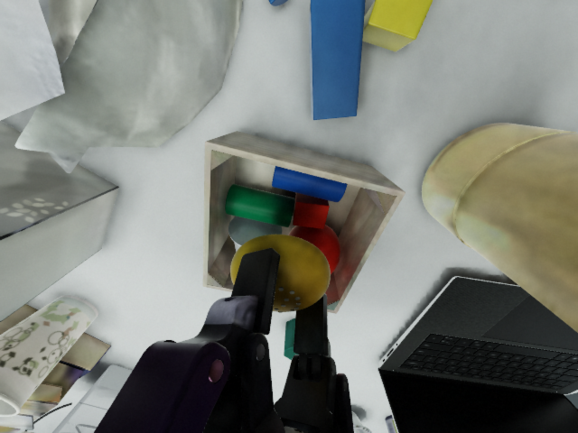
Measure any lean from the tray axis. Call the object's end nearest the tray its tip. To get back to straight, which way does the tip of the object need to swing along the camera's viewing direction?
Away from the camera
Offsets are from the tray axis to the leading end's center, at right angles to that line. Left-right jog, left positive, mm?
-2.5 mm
